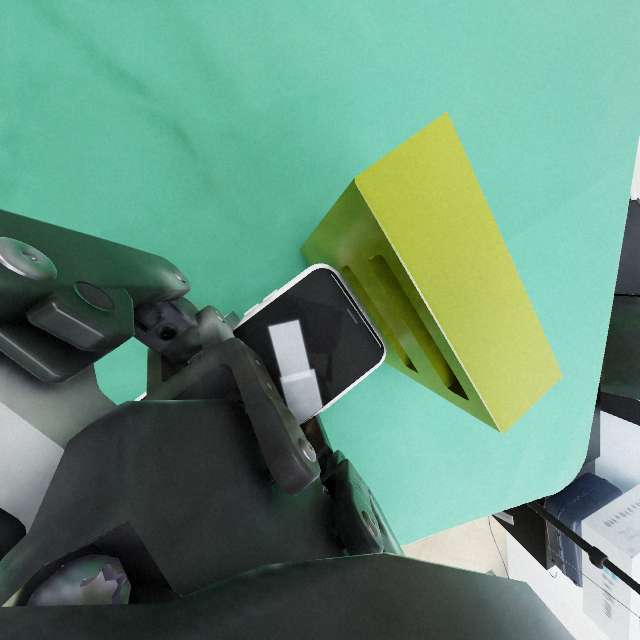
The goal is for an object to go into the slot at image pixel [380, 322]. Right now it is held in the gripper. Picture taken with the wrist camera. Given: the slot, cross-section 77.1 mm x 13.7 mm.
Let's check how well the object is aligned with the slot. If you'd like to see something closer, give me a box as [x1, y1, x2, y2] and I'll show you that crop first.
[260, 190, 500, 430]
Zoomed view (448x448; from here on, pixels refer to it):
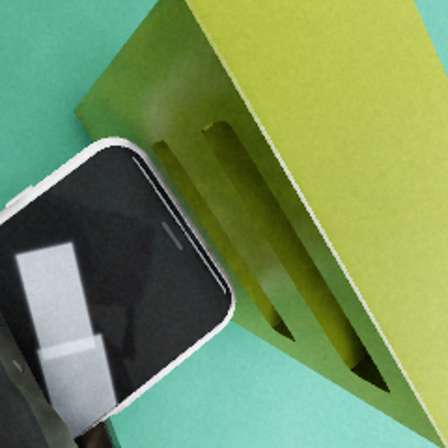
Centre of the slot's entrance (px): (225, 246)
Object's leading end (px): (187, 218)
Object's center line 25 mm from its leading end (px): (126, 265)
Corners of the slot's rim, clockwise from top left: (148, 144), (164, 139), (298, 344), (272, 329)
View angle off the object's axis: 77°
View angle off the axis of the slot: 72°
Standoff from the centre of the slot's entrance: 2 mm
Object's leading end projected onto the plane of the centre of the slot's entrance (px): (191, 214)
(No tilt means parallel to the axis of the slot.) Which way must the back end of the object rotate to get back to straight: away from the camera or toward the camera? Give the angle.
Toward the camera, 3°
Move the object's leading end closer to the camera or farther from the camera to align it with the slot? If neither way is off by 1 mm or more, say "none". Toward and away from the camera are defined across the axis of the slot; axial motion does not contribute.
Closer
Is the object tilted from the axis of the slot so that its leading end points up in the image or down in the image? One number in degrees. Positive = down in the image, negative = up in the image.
1
